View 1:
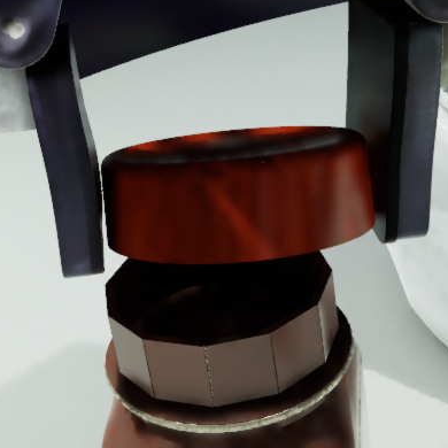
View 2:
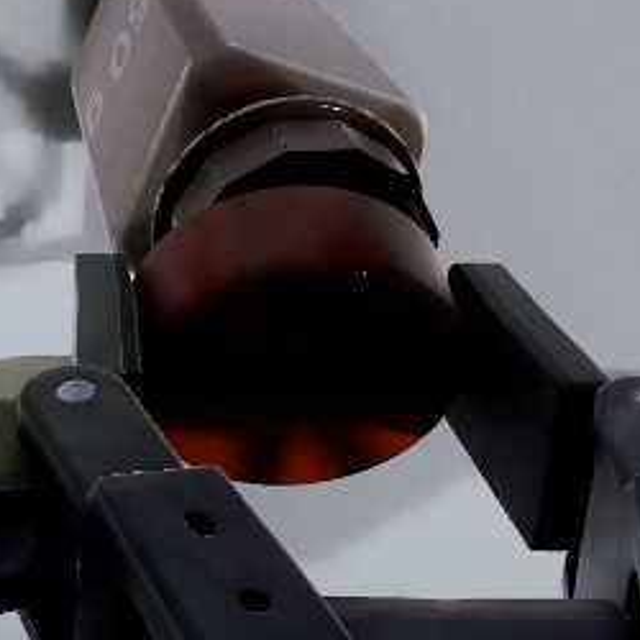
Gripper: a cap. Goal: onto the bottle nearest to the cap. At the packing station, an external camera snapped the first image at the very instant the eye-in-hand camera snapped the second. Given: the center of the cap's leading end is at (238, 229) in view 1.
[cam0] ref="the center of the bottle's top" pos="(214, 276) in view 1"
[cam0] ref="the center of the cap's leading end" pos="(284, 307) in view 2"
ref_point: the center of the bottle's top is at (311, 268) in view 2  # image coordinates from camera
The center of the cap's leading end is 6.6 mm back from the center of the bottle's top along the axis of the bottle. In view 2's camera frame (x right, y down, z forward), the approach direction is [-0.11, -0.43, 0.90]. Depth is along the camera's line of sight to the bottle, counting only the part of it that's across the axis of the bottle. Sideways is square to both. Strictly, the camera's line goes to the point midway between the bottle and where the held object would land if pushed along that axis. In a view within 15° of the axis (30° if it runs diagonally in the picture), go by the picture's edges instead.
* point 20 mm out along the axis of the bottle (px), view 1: (195, 166)
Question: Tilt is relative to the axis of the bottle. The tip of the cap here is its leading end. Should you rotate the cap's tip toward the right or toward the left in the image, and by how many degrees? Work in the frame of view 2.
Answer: Toward the left, 10.5°
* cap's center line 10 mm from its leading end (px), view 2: (294, 360)
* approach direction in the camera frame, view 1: [0.18, 0.94, 0.30]
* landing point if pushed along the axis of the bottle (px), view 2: (272, 283)
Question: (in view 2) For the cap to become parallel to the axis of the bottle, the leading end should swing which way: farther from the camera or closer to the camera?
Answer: farther
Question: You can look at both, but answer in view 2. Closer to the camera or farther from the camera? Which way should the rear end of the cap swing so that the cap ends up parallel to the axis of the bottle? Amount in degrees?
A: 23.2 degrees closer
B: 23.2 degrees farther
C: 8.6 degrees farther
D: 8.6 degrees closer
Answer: D
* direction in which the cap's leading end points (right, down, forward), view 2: [-0.01, -0.62, 0.79]
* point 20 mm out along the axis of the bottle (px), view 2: (353, 346)
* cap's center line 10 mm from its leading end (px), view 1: (233, 169)
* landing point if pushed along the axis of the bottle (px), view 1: (244, 263)
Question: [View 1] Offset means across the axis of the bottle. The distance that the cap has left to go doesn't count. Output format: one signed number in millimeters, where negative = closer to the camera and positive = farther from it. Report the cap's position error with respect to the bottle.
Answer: 3
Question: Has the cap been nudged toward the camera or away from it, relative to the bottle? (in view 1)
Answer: Away from it
